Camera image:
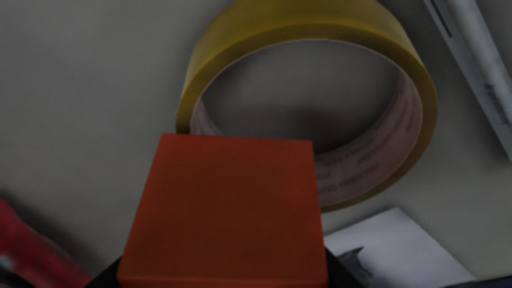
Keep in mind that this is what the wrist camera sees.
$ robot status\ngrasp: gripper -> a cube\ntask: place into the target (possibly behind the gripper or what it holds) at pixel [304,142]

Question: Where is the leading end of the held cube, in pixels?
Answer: (235, 186)
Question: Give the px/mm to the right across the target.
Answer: 2.9
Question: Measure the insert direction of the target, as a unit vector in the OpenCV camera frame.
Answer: [0.00, -0.67, 0.74]
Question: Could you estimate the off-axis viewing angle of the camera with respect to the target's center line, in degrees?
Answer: 42.6 degrees
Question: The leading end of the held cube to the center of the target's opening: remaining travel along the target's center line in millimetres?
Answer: 4.9 mm
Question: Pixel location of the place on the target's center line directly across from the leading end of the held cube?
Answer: (305, 152)
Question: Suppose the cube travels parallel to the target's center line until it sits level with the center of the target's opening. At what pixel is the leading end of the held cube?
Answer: (235, 176)
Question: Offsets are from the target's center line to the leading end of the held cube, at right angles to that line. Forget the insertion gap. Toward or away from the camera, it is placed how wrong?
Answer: Too far away from the camera
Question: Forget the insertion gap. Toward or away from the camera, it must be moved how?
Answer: Toward the camera
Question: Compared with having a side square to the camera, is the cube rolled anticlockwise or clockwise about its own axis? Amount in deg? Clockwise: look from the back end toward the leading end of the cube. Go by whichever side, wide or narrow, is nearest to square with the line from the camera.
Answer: anticlockwise, 0.7 degrees
